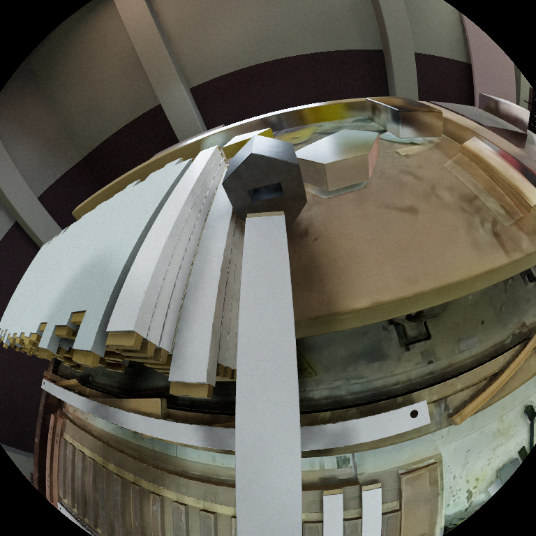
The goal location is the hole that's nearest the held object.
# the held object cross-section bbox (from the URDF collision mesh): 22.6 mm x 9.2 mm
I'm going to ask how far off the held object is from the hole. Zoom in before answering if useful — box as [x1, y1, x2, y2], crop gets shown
[170, 120, 370, 320]
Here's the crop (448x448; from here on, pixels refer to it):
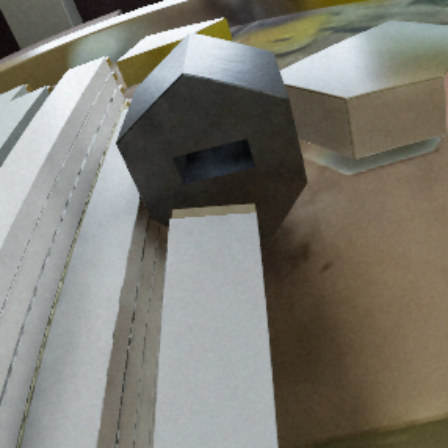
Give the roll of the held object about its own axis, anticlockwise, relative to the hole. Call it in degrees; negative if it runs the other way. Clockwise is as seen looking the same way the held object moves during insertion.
-11
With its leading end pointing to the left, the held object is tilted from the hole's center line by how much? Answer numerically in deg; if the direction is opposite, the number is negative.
+1
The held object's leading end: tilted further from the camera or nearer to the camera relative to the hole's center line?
Nearer
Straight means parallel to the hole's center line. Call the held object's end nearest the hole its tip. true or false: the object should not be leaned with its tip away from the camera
false
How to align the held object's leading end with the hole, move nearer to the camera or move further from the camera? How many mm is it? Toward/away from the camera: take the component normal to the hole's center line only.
Nearer, 0.2 mm
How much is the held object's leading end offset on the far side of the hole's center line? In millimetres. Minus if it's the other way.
+0.2
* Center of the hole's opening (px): (214, 162)
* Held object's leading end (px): (214, 212)
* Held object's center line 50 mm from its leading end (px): (215, 367)
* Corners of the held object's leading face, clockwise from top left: (172, 209), (255, 203), (255, 216), (174, 222)
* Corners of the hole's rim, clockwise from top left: (172, 157), (247, 138), (255, 167), (183, 184)
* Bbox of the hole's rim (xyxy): [172, 138, 255, 184]
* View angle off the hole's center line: 30°
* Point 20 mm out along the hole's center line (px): (214, 196)
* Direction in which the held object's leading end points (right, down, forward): [-0.01, -0.80, 0.60]
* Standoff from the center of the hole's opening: 27.6 mm
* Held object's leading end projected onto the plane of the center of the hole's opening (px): (214, 162)
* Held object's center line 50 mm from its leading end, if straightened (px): (213, 358)
